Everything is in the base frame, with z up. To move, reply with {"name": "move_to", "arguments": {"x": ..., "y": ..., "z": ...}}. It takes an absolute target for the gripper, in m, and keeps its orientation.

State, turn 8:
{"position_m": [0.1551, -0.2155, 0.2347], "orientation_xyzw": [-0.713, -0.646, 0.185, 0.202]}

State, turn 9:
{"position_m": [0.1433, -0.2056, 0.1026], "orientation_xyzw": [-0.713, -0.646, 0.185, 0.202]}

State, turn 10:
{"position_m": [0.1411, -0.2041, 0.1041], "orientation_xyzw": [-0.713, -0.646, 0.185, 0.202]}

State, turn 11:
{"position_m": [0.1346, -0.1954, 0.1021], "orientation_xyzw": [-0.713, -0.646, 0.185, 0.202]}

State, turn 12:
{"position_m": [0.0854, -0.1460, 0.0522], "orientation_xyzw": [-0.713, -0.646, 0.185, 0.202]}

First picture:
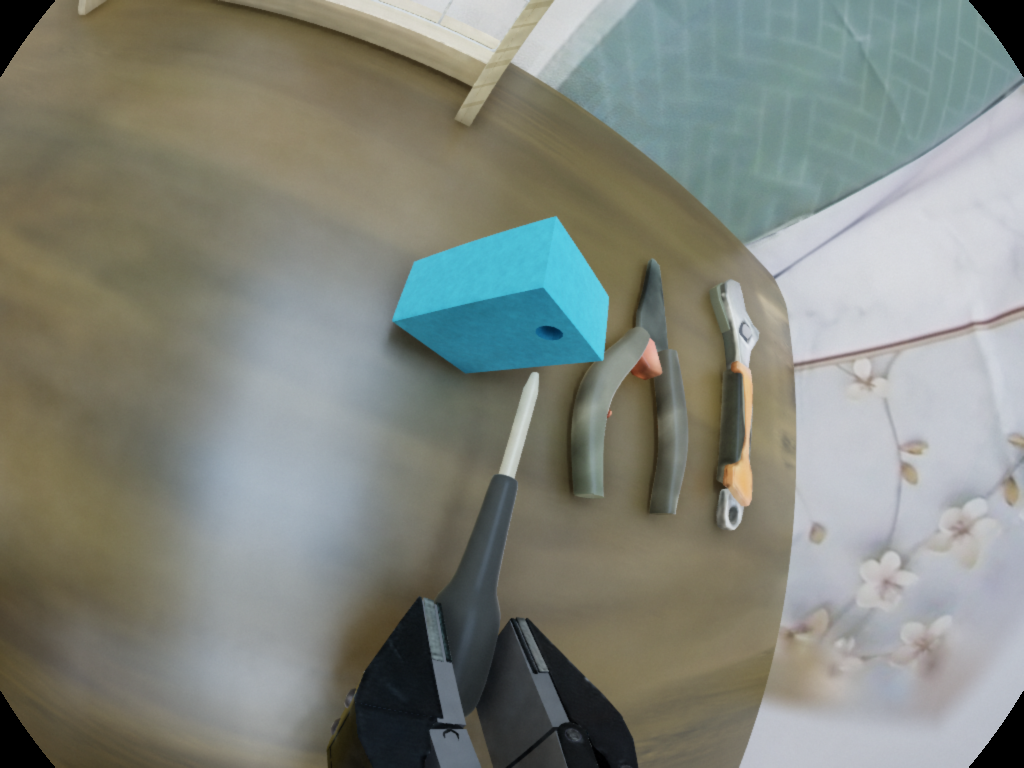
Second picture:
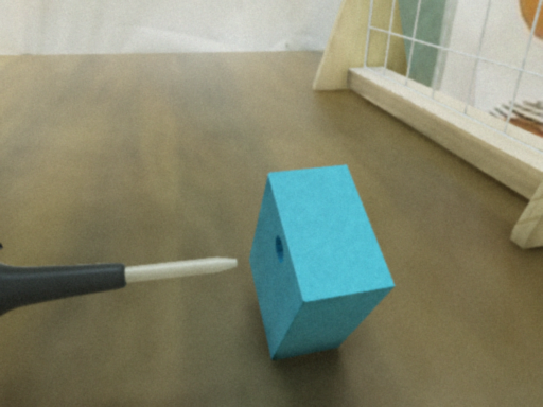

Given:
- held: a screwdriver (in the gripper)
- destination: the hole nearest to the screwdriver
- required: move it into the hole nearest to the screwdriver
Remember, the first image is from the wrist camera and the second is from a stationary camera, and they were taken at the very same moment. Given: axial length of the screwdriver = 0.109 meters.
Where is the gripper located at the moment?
[0.0854, -0.1460, 0.0522]
